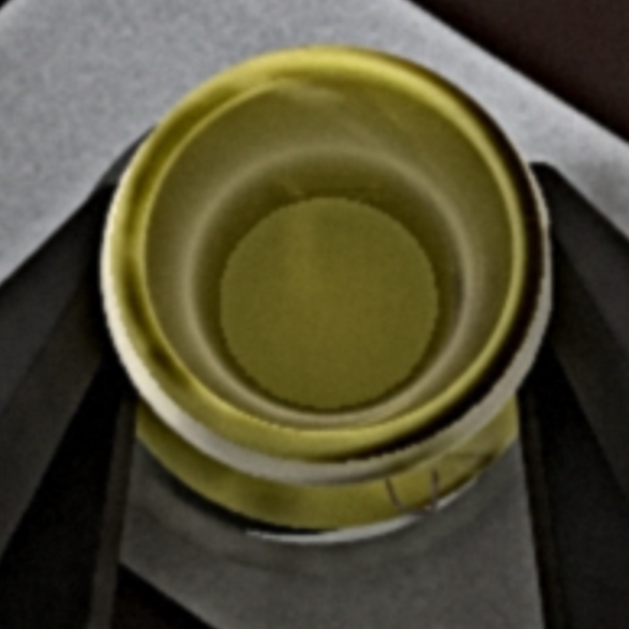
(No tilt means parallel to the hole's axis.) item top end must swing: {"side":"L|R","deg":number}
{"side":"R","deg":9}
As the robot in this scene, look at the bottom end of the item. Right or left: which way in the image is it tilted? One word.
right
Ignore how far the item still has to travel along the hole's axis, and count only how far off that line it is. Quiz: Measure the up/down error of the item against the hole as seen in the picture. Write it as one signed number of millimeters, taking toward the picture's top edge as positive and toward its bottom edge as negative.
+1 mm
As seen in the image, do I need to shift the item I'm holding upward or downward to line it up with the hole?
downward
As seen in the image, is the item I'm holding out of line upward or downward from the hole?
upward
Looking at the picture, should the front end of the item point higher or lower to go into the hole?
lower
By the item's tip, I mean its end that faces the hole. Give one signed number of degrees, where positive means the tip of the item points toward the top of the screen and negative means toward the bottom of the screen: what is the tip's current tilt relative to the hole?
6
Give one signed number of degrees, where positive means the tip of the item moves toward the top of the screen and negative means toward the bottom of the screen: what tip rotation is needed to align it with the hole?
-6
